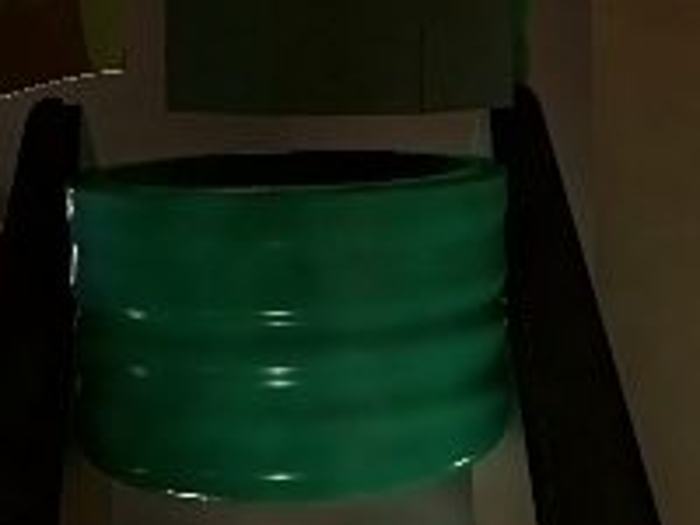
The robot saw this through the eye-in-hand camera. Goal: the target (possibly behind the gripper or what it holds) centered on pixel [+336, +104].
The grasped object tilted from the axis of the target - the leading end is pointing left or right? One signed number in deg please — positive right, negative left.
-1

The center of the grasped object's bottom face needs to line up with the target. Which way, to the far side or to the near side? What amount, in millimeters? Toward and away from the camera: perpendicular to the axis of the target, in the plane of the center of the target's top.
Unclear from this view: probably between 12.0 mm to the near side and 1.0 mm to the far side. A closer look or another angle would help.

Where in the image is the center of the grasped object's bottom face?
(287, 167)

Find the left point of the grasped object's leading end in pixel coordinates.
(66, 174)

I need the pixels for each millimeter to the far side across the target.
1.2

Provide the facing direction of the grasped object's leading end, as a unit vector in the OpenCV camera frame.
[-0.03, -1.00, 0.02]

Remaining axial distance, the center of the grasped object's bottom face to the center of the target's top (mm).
3.9 mm

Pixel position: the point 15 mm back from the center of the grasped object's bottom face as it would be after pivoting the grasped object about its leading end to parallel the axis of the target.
(289, 425)

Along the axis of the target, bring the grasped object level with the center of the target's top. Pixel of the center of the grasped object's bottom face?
(286, 100)
